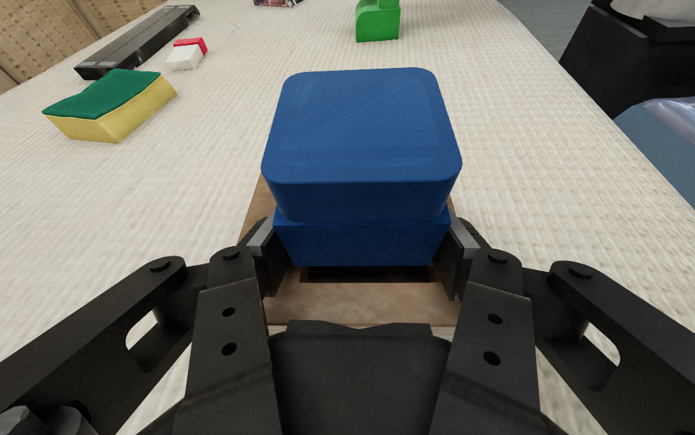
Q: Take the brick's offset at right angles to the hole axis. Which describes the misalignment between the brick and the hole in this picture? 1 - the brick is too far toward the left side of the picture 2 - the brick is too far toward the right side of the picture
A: 1
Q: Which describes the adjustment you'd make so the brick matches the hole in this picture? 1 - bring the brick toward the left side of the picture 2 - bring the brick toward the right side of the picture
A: 2
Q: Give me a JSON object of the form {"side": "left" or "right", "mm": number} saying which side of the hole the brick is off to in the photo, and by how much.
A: {"side": "left", "mm": 3.1}
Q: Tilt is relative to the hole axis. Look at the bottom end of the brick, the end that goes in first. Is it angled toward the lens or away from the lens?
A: away
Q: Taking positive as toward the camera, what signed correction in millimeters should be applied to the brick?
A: +7.2 mm
